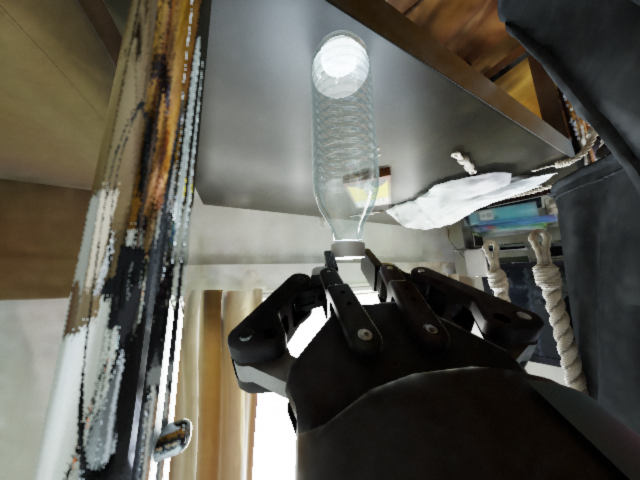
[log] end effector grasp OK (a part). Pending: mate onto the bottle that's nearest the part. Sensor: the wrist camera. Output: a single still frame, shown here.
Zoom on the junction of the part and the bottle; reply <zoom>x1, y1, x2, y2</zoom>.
<zoom>310, 190, 410, 290</zoom>
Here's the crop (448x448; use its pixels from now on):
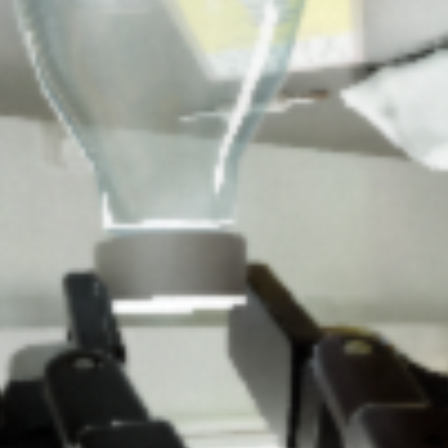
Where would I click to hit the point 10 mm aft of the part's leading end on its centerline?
(171, 294)
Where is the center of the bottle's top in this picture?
(169, 228)
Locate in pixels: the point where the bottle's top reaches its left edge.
(103, 231)
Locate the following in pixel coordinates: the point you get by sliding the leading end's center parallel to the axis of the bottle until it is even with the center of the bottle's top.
(167, 229)
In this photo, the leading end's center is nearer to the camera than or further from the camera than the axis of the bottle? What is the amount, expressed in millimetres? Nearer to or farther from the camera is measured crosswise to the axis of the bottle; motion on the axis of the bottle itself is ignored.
Can't tell exactly from this view: somewhere between 9.0 mm nearer and 15.0 mm further. A closer look or another angle would help.
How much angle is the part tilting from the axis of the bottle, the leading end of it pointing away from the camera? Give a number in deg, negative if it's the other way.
1
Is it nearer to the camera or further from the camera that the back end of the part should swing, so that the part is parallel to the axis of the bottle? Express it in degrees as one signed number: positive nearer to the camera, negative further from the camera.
-1
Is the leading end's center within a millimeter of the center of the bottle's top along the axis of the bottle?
no
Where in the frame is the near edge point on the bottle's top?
(168, 217)
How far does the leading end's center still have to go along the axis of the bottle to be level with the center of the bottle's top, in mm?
2.8 mm
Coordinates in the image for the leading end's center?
(168, 244)
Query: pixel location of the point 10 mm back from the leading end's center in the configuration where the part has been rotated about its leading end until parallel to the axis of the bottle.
(170, 295)
